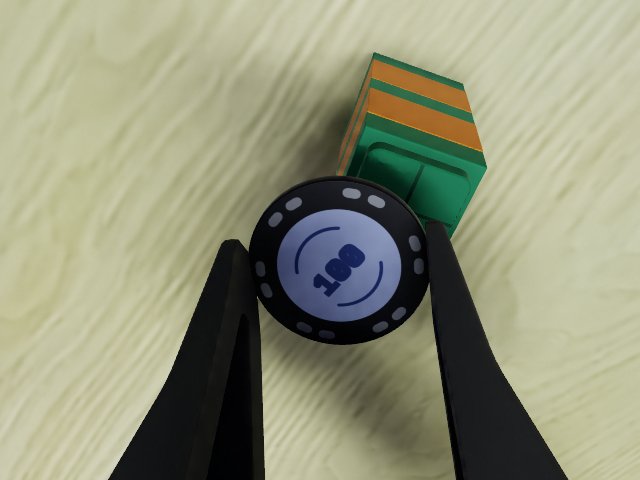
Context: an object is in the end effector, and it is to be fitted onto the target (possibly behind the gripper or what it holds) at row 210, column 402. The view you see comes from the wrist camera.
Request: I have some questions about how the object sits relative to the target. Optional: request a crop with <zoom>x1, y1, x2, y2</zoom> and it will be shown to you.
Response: <zoom>210, 10, 590, 390</zoom>
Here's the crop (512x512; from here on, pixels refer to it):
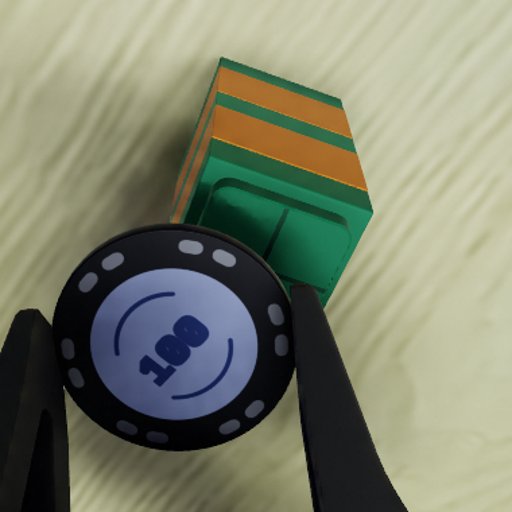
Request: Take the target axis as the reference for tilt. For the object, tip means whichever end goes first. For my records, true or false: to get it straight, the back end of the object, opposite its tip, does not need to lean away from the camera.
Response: False
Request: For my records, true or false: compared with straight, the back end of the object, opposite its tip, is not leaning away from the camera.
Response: True
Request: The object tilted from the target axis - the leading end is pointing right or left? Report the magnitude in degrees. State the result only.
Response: 0°
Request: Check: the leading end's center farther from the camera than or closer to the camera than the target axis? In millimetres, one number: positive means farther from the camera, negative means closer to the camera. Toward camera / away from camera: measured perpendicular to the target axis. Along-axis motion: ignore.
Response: 2.2
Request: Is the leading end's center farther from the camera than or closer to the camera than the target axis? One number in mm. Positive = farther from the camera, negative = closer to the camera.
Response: 2.2
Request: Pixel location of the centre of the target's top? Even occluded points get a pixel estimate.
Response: [259, 269]
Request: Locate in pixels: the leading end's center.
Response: [174, 338]
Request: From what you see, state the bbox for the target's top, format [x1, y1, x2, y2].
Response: [168, 182, 358, 348]
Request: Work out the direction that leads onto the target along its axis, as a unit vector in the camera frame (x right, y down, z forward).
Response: [0.10, -0.51, 0.85]
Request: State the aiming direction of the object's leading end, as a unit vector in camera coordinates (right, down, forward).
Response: [0.09, -0.40, 0.91]
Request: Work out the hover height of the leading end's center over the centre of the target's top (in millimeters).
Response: 21.7 mm
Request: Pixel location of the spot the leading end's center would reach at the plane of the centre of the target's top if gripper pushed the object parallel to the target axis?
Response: [183, 275]
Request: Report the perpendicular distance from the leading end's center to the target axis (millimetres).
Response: 14.1 mm
